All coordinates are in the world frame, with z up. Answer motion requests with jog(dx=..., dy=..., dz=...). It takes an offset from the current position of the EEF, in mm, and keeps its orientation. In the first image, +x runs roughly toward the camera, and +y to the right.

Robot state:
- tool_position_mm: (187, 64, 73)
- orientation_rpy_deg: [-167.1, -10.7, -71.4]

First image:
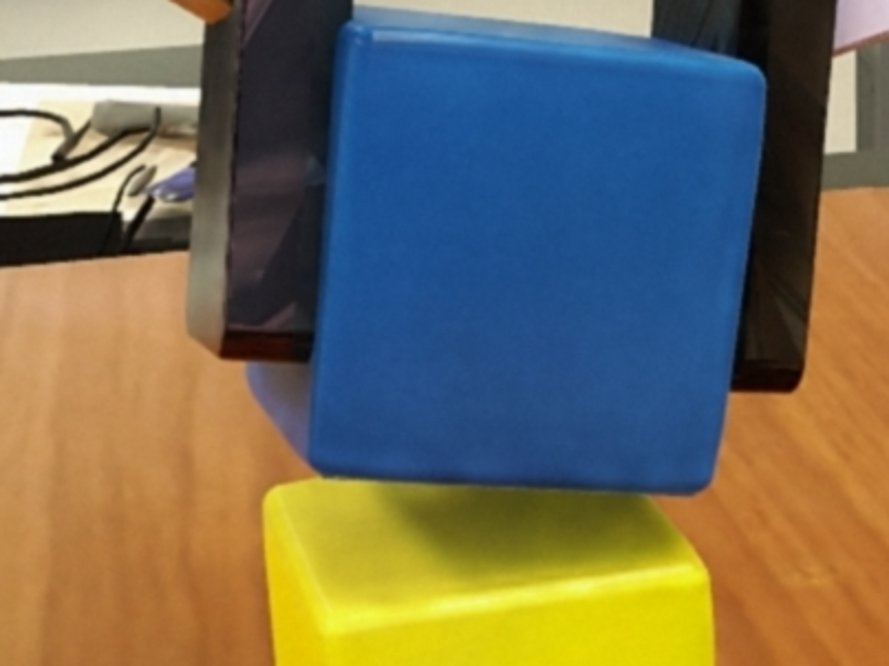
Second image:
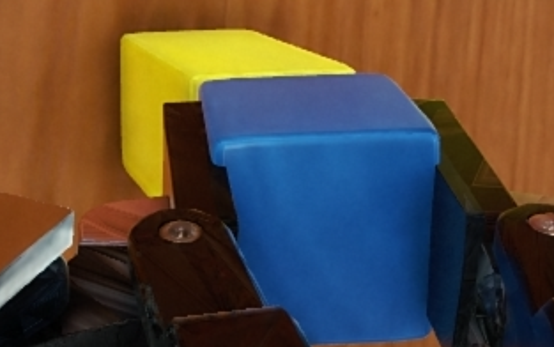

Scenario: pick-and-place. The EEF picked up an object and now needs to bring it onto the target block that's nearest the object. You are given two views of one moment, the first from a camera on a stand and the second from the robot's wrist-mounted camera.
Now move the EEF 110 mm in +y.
jog(dx=0, dy=110, dz=0)
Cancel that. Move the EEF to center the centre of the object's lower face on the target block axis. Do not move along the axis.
jog(dx=0, dy=0, dz=0)
